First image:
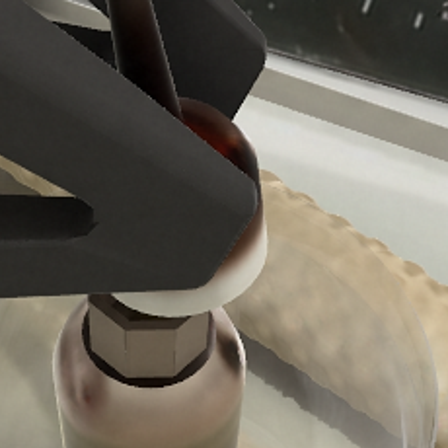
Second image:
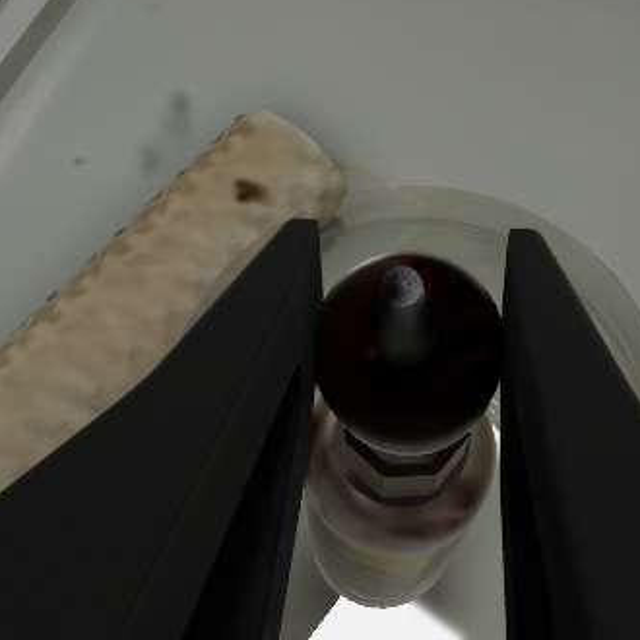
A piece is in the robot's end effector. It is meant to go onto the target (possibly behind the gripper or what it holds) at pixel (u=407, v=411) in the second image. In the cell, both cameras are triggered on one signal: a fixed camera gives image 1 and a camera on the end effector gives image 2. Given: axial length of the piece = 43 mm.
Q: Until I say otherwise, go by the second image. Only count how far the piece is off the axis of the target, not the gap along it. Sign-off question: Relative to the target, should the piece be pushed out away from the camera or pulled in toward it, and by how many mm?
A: In toward the camera, 4 mm
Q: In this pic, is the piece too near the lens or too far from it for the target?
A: Too far
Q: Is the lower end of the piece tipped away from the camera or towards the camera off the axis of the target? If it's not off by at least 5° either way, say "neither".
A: away
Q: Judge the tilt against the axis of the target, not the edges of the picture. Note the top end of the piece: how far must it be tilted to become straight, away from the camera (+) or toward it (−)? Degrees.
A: 11°
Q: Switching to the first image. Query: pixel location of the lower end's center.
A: (183, 256)
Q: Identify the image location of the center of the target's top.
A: (148, 280)
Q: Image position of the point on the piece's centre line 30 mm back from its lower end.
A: (139, 48)
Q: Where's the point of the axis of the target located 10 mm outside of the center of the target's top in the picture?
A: (149, 226)
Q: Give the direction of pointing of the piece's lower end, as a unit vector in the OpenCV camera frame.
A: [0.11, 0.54, 0.84]
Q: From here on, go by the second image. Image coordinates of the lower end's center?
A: (410, 364)
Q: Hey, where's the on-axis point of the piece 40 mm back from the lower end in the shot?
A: (401, 292)
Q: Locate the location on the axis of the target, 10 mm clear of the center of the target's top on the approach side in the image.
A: (411, 385)
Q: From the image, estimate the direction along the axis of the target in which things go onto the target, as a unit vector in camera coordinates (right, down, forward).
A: [-0.07, 0.56, 0.83]
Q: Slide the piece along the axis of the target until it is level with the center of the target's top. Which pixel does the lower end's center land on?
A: (408, 378)
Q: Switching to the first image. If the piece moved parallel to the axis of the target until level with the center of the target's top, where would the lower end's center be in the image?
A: (181, 282)
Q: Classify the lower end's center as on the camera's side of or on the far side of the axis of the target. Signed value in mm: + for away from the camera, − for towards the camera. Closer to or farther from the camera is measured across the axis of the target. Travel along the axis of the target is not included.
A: 0
